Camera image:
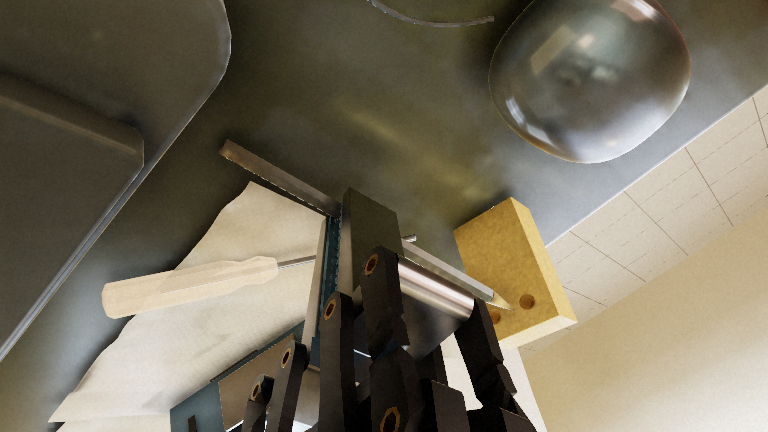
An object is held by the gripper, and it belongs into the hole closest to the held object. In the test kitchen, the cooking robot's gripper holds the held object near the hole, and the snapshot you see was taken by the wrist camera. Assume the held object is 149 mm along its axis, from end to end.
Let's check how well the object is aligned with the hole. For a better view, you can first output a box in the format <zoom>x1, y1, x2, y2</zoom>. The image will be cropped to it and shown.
<zoom>460, 270, 560, 370</zoom>
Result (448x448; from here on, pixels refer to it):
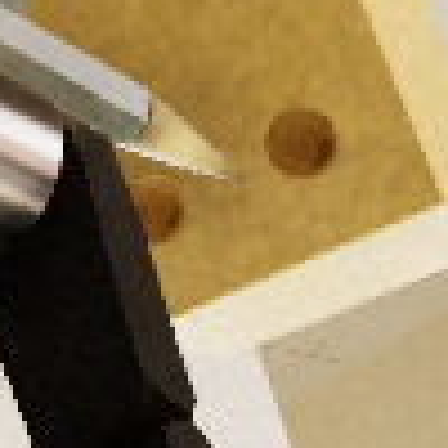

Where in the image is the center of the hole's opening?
(300, 141)

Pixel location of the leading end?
(241, 180)

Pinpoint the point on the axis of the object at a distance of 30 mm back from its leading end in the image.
(27, 60)

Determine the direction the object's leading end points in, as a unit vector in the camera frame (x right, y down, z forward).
[0.82, 0.47, 0.33]

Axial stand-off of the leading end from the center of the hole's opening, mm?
5 mm

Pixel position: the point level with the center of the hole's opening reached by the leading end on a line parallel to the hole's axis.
(261, 187)

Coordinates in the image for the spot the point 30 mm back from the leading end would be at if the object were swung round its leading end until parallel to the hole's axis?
(95, 130)

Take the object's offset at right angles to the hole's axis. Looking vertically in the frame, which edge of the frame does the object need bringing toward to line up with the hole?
The top edge

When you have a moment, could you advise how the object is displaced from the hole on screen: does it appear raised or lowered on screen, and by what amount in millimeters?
Lowered, 6 mm

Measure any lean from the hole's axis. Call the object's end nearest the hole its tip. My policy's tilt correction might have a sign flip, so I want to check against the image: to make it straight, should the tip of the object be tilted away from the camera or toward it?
The tip should be tilted away from the camera.

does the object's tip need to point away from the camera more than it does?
yes

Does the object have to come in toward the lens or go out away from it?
in

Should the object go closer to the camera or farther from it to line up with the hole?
Closer

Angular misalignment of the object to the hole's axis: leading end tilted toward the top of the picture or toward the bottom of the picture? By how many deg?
down, 8°

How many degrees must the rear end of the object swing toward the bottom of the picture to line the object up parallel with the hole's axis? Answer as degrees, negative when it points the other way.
+8
